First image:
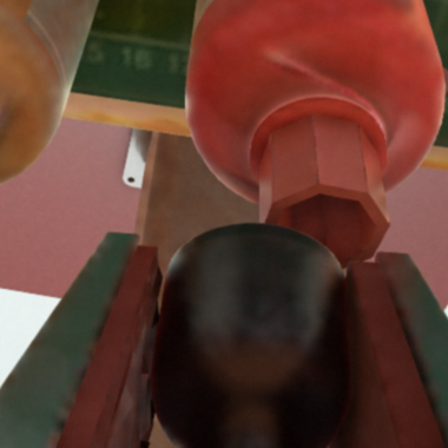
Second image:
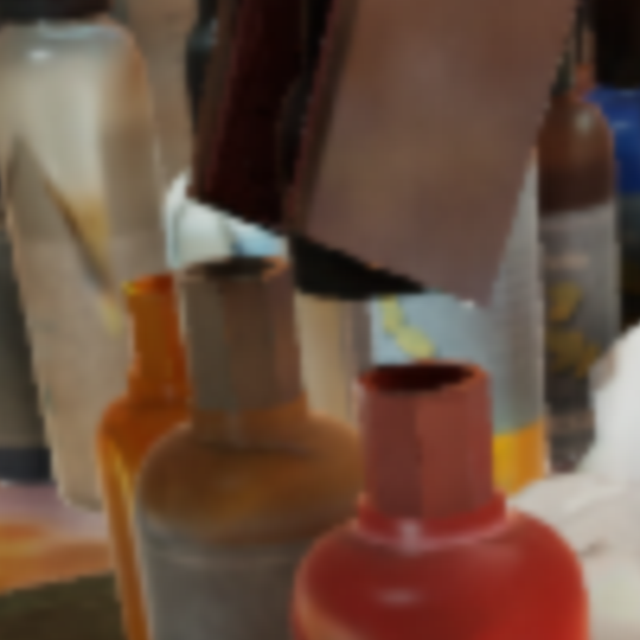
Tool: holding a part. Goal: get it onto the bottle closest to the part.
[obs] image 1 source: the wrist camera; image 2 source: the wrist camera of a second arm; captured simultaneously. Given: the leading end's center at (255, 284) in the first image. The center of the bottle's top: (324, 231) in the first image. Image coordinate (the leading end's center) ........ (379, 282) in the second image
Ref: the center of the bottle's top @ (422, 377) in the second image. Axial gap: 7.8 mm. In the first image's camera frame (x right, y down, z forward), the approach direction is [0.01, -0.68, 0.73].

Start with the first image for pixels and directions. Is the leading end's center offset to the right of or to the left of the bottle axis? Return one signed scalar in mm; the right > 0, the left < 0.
-7.8
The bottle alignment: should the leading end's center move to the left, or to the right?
right
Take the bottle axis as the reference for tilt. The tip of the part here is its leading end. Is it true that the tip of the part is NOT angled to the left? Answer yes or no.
yes
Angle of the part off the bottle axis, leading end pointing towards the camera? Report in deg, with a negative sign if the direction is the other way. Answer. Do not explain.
-0.8
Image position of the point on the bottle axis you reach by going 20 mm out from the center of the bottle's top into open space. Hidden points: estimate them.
(337, 383)
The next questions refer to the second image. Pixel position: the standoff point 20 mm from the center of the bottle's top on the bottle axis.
(405, 157)
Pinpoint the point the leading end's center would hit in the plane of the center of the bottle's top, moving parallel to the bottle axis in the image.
(385, 363)
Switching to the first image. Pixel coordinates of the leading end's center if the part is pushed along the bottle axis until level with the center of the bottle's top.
(255, 231)
